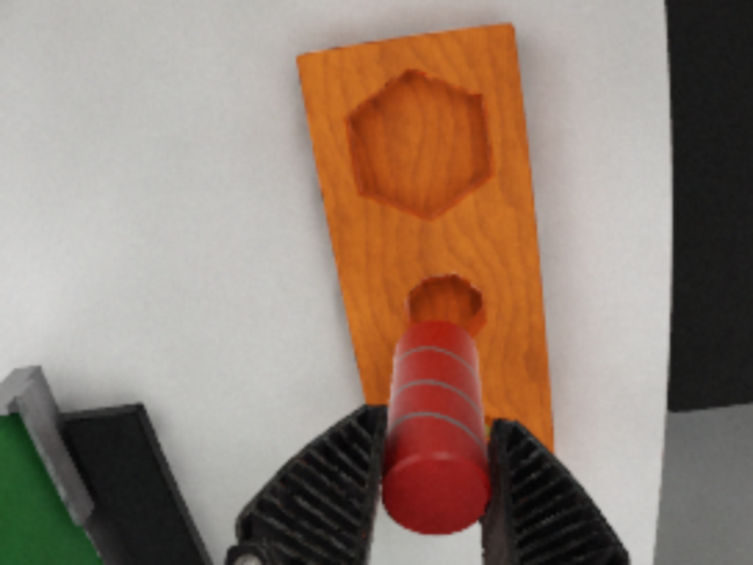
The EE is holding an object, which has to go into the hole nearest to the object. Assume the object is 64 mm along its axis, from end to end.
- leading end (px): [436, 355]
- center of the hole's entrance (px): [445, 312]
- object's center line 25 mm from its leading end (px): [436, 401]
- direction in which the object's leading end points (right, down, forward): [0.00, -0.45, 0.89]
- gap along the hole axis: 30.6 mm
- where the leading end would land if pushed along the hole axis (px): [436, 312]
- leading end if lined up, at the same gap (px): [445, 355]
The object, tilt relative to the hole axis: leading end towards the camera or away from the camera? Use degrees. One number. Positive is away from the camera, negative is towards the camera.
-1.4
